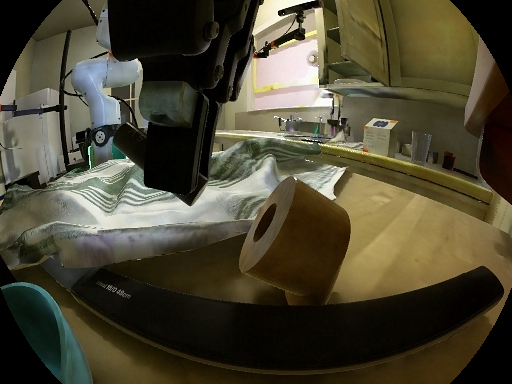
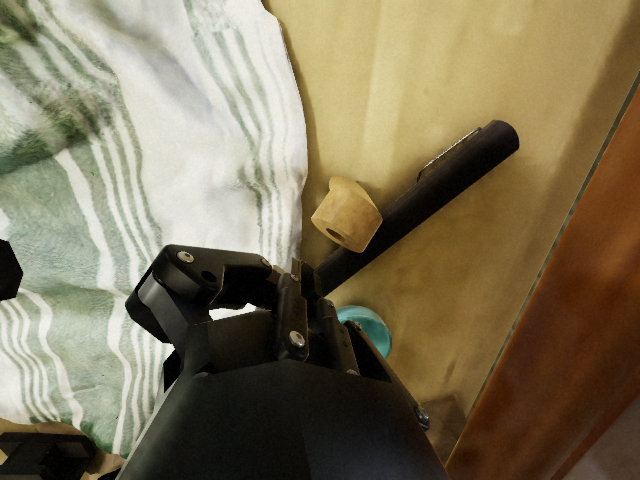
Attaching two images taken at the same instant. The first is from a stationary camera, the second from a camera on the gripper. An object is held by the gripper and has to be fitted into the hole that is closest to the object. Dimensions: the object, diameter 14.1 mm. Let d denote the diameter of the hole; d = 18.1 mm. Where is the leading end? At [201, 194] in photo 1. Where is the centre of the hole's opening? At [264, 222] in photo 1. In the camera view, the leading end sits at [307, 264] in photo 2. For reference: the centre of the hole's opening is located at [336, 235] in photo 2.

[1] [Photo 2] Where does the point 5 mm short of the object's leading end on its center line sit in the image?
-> [303, 270]

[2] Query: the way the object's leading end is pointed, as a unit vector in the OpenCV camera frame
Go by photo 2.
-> [0.54, -0.80, 0.27]

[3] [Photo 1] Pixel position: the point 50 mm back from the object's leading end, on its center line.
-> [122, 134]

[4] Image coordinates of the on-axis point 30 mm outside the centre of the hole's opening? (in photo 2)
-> [312, 270]

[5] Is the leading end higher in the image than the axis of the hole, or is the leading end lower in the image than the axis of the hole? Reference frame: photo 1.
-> lower

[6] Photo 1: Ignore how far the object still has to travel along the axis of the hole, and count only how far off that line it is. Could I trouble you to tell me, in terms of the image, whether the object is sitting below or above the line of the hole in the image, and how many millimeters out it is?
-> Below, 2.6 mm

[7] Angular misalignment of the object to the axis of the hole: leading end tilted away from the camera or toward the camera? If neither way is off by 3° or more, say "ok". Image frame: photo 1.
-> ok

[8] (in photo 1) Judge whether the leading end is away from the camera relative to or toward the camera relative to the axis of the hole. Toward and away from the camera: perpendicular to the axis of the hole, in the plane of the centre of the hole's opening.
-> away

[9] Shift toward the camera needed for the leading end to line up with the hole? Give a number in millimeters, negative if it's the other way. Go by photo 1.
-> 6.4

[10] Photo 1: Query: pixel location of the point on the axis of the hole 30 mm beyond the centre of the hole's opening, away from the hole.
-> [198, 185]

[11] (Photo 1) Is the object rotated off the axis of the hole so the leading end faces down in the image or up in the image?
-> down

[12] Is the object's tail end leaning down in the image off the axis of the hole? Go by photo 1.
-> no

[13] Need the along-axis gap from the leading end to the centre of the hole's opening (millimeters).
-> 28.3 mm

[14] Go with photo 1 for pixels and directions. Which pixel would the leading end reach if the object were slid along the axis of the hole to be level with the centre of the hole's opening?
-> [258, 226]

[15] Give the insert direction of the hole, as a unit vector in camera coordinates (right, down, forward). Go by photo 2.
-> [0.55, -0.82, 0.17]

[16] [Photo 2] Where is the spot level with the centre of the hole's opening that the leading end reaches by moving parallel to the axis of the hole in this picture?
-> [328, 231]
